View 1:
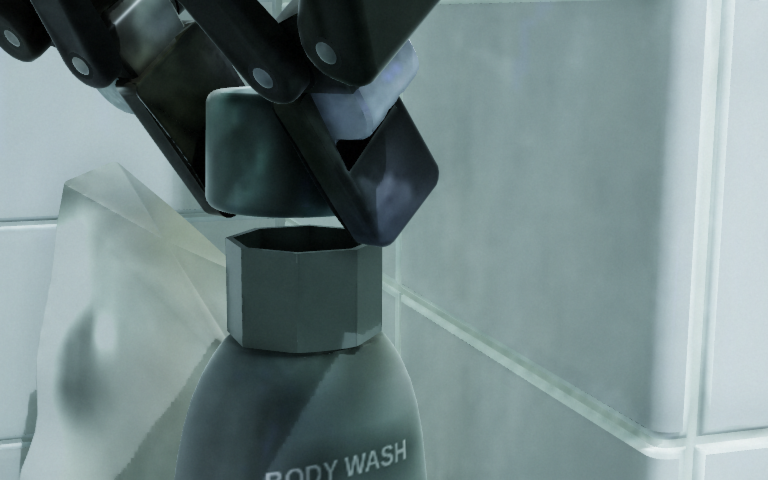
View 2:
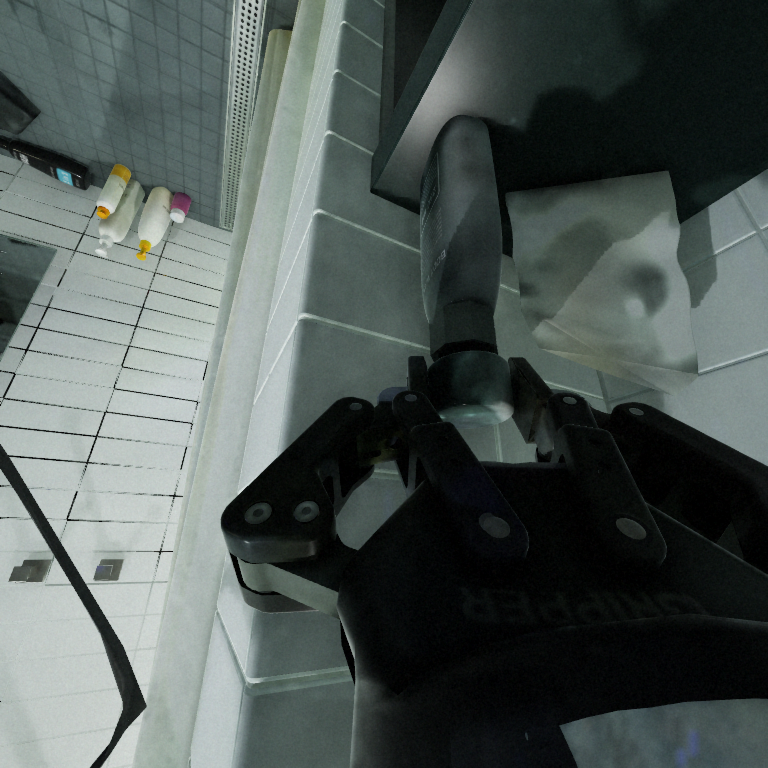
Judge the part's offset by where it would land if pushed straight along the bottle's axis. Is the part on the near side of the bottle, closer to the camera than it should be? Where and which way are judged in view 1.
Yes

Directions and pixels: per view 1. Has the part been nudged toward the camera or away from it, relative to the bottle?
Toward it

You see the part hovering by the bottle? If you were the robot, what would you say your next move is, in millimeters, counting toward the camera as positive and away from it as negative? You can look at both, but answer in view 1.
-1.1 mm

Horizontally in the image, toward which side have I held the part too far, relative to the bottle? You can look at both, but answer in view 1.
The left.

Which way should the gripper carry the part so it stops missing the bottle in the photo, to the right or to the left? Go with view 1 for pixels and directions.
It should carry it to the right.

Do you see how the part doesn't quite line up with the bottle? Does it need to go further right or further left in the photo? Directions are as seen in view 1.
It needs to go further right.
